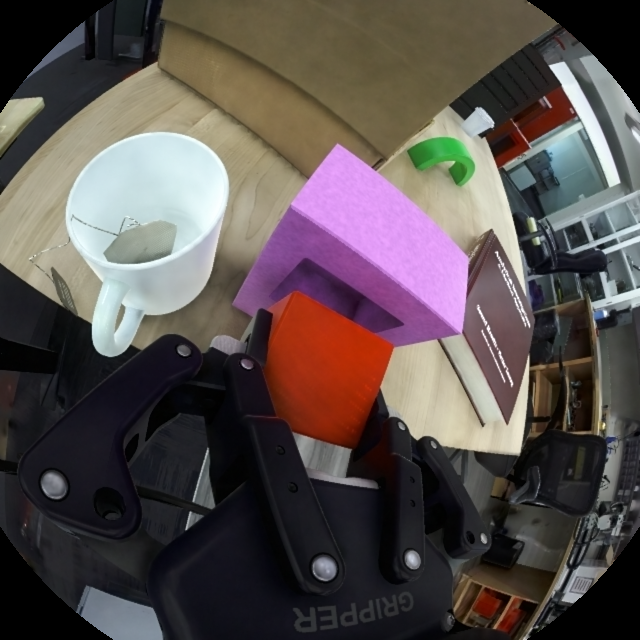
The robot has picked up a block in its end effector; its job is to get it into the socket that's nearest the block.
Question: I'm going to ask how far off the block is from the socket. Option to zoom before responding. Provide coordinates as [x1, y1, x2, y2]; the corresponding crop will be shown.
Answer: [150, 190, 430, 470]
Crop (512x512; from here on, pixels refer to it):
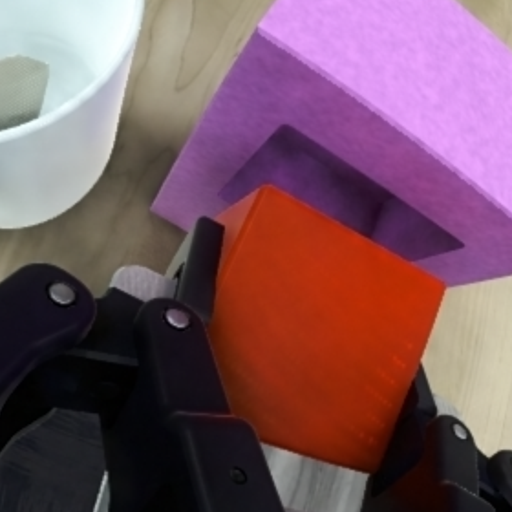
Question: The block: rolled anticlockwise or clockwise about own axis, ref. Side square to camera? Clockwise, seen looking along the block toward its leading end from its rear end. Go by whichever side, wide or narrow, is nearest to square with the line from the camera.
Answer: clockwise
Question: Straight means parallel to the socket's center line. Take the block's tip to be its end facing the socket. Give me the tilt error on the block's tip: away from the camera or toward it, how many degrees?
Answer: Toward the camera, 7°
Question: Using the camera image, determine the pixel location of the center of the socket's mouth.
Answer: x=328, y=217
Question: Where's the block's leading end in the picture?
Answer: x=319, y=245
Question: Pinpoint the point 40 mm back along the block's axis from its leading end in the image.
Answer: x=262, y=383
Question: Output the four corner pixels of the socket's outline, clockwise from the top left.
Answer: x=285, y=121, x=467, y=246, x=354, y=277, x=214, y=194
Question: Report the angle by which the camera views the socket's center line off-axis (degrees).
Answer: 64 degrees
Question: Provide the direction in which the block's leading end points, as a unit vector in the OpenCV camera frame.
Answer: [0.37, -0.89, 0.27]
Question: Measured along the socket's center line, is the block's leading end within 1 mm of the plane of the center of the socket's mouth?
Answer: no
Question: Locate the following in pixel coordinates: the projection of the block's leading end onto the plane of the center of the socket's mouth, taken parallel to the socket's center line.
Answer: x=328, y=222
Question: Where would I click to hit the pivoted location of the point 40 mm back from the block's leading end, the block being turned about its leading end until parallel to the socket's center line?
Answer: x=261, y=382
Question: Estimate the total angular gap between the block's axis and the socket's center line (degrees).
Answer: 7 degrees
